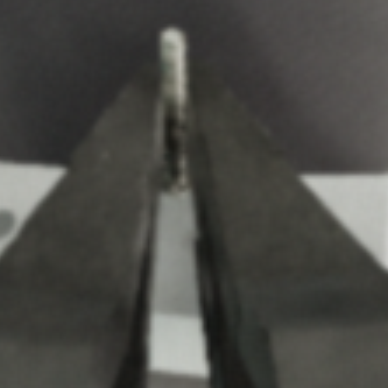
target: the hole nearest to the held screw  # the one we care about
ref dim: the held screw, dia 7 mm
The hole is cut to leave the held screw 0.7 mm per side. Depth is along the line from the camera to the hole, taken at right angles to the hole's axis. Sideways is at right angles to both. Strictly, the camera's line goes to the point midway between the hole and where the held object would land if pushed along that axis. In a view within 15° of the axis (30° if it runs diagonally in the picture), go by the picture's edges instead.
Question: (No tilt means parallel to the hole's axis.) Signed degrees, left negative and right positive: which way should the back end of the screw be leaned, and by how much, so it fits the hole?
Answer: -14°
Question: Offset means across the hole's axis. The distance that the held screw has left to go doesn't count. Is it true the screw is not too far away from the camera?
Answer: No
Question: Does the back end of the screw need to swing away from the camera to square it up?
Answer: Yes
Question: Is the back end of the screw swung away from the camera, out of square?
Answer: No
